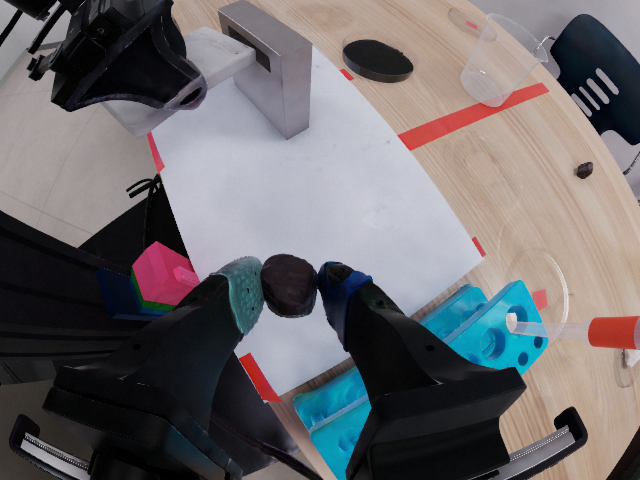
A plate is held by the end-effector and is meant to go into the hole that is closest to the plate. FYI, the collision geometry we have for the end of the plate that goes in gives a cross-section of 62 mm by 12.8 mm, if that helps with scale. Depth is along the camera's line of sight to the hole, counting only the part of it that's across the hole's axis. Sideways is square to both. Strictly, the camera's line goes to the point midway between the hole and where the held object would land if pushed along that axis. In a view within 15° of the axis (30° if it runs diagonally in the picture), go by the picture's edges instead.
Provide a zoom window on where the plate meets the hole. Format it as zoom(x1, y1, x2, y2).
zoom(50, 0, 280, 230)
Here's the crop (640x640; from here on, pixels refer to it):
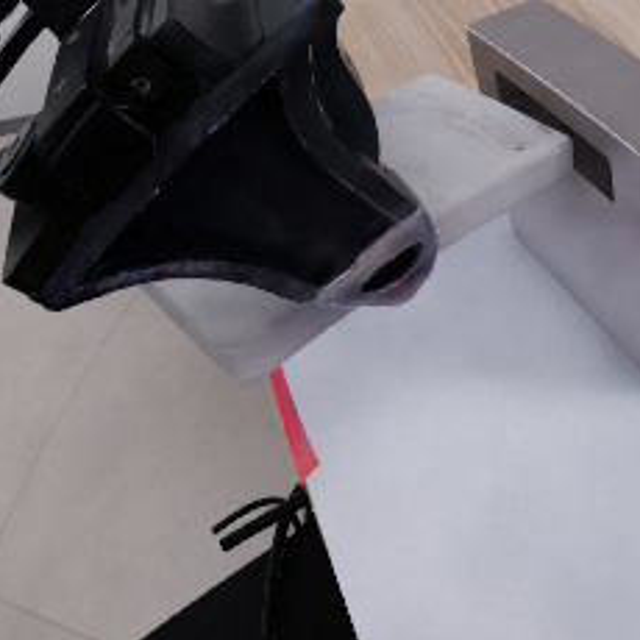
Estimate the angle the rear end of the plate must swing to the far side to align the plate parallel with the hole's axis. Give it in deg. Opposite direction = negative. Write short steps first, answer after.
If it were straight, the plate would be seen about 73° from end-on
It's seen about 56° from end-on
Its rear end leans 73 - 56 = 17° to the near side, so its leading end points to the far side
So: 17
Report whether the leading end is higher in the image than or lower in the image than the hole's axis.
higher
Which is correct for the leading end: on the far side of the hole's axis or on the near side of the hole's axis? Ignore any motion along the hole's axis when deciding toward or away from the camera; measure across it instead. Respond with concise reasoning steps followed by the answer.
Leading end at (500, 117), hole at (549, 130)
Gap along the axis ≈ 7.9 mm
Pushed straight in, it lands at (525, 106)
Its miss has a component of 12.6 px to the far side
Scale that way ≈ 1.21 px/mm
Offset = 12.6 / 1.21 = 10.4 mm
So: far side
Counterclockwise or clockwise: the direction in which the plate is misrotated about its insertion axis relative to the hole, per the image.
clockwise
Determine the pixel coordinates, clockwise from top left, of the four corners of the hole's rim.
(493, 68), (610, 159), (615, 204), (502, 108)
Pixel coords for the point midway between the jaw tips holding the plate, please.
(385, 201)
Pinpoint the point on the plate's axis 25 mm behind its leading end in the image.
(429, 153)
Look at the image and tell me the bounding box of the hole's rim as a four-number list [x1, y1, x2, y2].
[493, 68, 615, 204]
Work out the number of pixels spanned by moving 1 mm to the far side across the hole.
1.3
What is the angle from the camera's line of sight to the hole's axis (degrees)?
70
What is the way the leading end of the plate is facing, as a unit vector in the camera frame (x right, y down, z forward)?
[0.60, -0.70, 0.39]
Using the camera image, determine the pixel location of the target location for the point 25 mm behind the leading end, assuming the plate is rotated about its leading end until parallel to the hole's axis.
(420, 157)
